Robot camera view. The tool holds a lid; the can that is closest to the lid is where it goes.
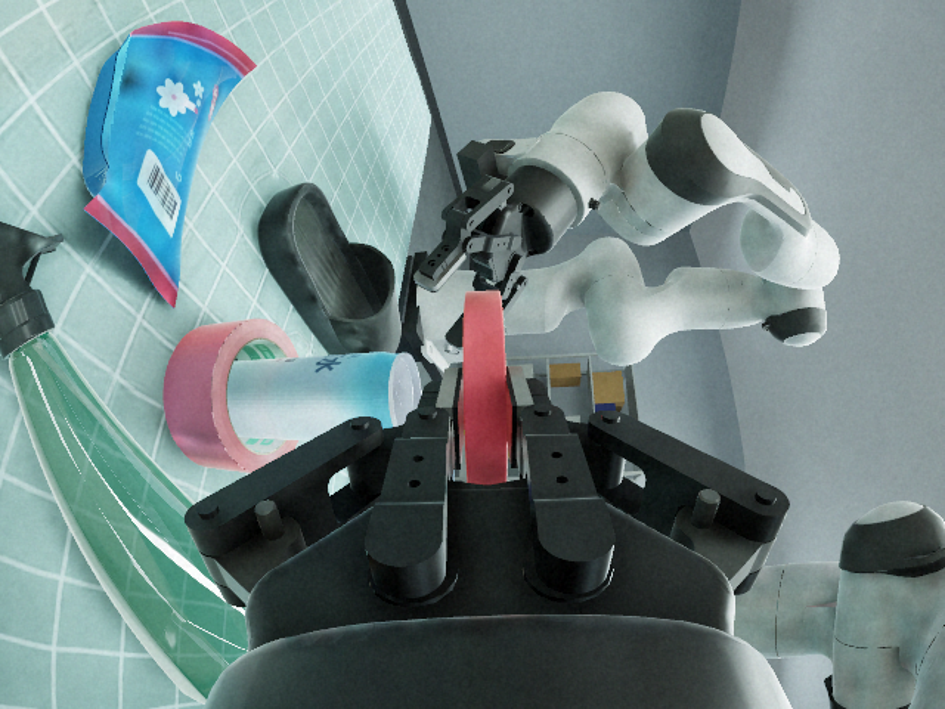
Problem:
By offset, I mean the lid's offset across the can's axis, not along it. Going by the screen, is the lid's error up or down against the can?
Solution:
The error is down on the screen.

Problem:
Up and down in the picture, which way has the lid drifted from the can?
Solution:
Down

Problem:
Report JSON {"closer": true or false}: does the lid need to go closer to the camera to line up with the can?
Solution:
{"closer": false}

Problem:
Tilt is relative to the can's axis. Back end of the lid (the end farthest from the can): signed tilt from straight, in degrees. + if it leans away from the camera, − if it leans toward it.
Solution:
9°

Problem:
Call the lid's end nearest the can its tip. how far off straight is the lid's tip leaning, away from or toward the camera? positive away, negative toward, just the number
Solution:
-9°

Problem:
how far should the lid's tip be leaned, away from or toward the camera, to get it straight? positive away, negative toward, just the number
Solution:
+9°
